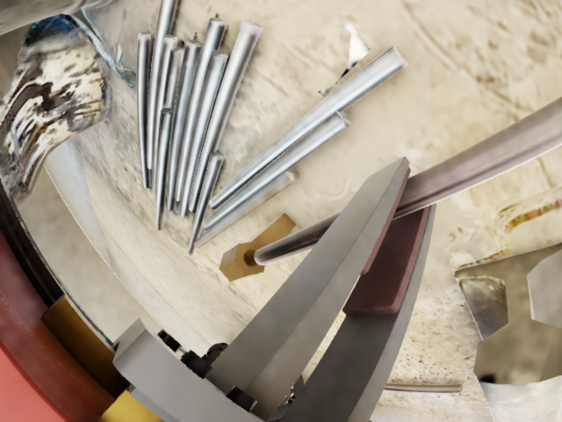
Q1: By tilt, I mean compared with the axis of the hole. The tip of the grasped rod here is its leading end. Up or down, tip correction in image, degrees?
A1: Down 2°

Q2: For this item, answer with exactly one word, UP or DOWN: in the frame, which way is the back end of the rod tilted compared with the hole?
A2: DOWN

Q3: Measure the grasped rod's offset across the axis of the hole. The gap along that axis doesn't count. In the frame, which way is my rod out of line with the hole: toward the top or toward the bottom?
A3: bottom

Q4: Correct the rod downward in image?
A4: No

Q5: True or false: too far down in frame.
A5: True

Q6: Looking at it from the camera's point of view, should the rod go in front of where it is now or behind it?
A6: front

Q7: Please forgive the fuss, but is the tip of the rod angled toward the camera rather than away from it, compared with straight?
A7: No

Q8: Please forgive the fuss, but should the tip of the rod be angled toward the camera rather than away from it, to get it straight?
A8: Yes

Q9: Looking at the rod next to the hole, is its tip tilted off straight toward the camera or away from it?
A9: Its tip is tilted off away from the camera.
